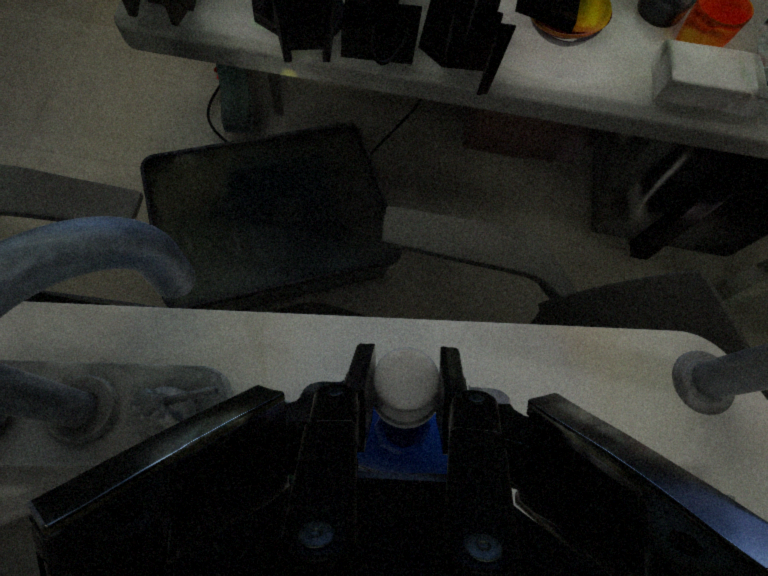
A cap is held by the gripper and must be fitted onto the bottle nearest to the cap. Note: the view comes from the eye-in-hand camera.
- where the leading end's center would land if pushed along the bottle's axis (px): (401, 397)

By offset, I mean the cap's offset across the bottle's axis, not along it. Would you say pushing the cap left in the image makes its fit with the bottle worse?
Yes

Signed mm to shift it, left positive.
-1.0 mm
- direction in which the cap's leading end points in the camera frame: [0.03, 0.40, 0.91]

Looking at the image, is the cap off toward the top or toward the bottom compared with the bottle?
It's off toward the top of the image.

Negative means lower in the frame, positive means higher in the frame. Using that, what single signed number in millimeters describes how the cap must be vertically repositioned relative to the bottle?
-10.2 mm

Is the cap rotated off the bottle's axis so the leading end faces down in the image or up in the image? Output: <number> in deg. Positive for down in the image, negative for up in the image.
+3

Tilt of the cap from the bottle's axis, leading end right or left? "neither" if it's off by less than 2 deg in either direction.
right
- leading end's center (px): (405, 392)
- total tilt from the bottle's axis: 8 deg
